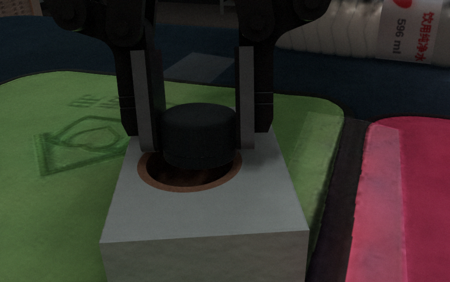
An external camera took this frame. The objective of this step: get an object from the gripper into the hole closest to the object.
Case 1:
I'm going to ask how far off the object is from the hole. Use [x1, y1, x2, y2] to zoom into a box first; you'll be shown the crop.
[140, 90, 310, 260]
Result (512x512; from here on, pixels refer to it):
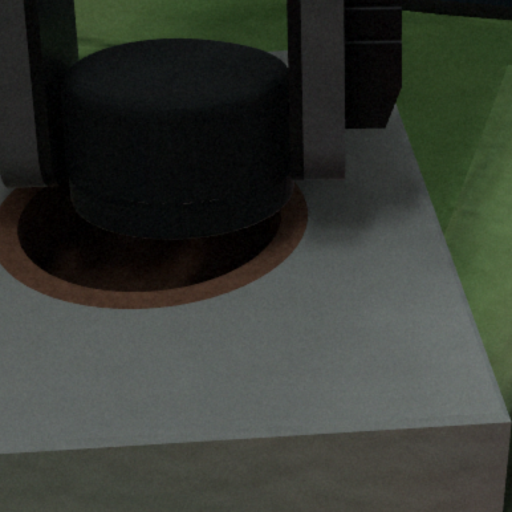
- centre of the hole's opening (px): [150, 215]
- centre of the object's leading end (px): [183, 194]
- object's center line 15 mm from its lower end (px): [178, 87]
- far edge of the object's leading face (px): [178, 153]
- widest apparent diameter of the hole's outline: 264 px
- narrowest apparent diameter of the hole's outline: 138 px
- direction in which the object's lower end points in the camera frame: [0.02, 0.93, 0.38]
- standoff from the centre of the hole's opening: 3.5 mm
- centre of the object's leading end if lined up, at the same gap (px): [148, 192]
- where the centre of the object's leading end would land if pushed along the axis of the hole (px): [184, 217]
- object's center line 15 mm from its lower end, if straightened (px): [176, 92]

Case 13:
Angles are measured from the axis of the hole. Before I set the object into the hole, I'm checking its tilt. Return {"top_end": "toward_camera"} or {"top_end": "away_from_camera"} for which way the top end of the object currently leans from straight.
{"top_end": "away_from_camera"}

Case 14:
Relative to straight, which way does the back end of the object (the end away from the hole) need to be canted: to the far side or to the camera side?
Camera side

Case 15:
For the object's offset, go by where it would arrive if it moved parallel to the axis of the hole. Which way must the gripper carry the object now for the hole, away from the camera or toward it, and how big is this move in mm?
Away from the camera, 1.2 mm.

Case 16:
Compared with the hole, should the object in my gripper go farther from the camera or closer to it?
It should go farther from the camera.
